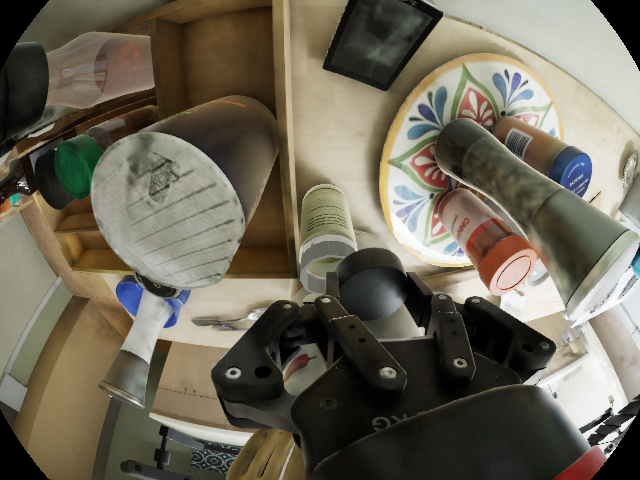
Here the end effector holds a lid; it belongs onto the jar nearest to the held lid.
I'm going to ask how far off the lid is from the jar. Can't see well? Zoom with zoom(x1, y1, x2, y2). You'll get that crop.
zoom(250, 140, 480, 370)
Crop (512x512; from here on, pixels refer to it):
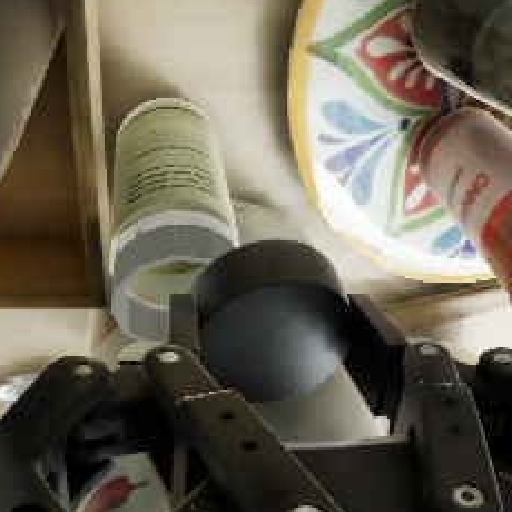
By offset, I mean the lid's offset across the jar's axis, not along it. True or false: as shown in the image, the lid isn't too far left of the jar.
True
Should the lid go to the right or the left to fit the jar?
It should go to the left.
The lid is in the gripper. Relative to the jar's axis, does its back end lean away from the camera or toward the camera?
toward
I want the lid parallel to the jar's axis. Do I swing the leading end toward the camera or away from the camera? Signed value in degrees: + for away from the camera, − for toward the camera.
-6
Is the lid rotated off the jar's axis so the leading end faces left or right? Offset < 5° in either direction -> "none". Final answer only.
none
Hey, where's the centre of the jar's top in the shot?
[180, 307]
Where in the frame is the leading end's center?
[263, 305]
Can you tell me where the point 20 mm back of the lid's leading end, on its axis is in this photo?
[275, 349]
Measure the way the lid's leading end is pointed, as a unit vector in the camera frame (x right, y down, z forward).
[-0.03, -0.52, 0.85]
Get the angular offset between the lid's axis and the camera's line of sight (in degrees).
42°
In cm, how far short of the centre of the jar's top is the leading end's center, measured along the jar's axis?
0.46 cm
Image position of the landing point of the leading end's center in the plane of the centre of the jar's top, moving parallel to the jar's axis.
[261, 294]
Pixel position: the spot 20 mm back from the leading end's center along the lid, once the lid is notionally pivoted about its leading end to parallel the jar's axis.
[274, 354]
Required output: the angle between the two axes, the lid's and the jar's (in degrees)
6°
